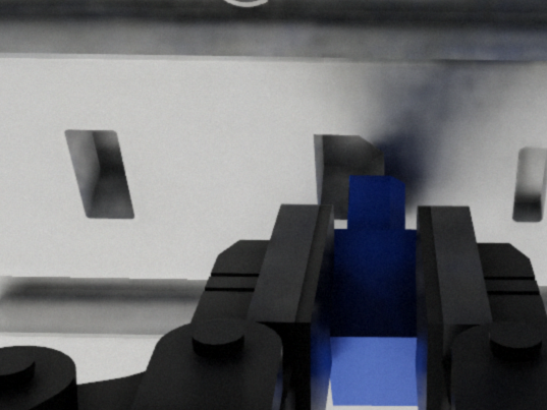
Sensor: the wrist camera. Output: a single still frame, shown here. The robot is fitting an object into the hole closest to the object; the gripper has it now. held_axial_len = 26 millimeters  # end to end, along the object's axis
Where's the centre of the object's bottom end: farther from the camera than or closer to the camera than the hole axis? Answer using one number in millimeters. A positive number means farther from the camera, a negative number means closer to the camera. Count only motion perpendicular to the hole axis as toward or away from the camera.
3

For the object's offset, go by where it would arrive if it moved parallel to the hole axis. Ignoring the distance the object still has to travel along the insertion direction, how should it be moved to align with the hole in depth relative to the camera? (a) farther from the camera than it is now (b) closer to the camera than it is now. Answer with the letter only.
b

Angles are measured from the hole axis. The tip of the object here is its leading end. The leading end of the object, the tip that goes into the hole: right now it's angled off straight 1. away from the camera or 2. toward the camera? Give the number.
2

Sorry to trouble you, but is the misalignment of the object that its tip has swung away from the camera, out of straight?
No
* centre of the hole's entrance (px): [350, 179]
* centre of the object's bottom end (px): [378, 206]
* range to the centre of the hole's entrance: 17.8 cm
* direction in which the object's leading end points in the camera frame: [0.01, -0.75, 0.66]
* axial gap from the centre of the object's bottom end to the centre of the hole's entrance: 3 mm
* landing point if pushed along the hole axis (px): [378, 192]
